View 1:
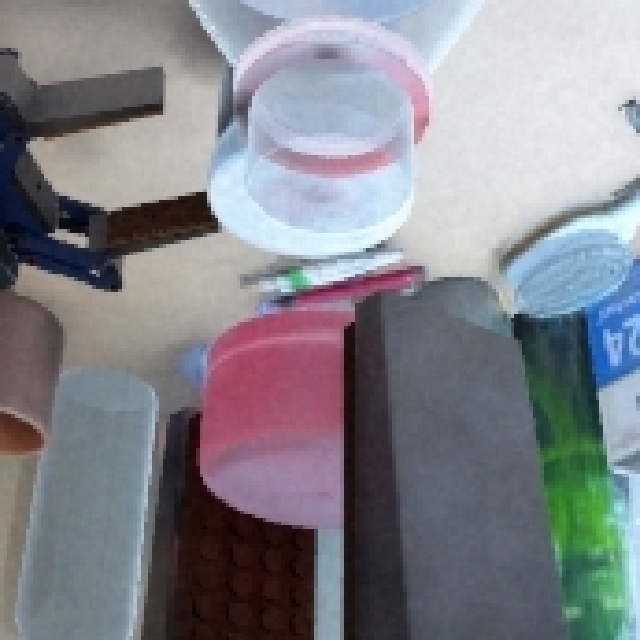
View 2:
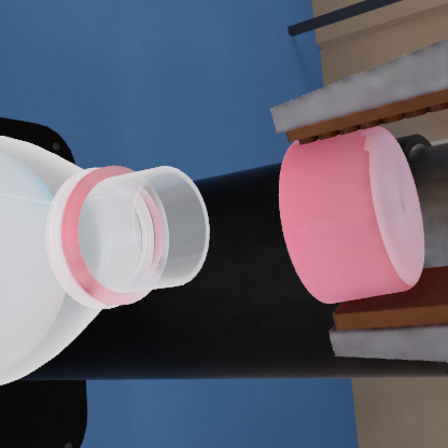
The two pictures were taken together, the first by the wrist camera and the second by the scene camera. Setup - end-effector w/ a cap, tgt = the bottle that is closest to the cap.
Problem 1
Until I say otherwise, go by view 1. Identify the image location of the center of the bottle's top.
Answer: x=329, y=187

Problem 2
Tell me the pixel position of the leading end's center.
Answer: x=332, y=371

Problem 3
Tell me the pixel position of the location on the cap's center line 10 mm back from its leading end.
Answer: x=327, y=442

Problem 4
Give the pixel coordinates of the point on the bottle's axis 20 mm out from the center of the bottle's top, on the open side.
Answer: x=327, y=301

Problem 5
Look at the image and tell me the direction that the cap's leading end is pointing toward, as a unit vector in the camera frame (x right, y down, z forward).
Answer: [0.05, -0.72, 0.69]

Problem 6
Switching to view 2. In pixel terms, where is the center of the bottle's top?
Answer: x=172, y=224

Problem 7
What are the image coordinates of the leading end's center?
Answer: x=317, y=219

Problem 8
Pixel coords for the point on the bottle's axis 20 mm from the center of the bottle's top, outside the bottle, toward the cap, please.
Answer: x=250, y=211

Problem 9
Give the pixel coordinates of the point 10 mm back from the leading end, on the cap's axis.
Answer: x=365, y=210

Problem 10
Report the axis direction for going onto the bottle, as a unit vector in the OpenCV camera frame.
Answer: [-0.86, 0.20, 0.46]

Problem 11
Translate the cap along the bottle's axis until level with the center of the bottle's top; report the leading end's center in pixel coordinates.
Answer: x=183, y=239

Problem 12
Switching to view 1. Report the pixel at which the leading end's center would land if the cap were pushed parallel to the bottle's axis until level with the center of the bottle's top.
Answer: x=335, y=169

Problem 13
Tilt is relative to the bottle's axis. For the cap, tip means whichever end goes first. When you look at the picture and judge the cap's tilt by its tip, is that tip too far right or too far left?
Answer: The tip is too far right.

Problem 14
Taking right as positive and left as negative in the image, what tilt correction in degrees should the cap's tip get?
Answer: -3°

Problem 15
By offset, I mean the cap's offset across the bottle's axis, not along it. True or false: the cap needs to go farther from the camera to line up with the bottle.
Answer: True
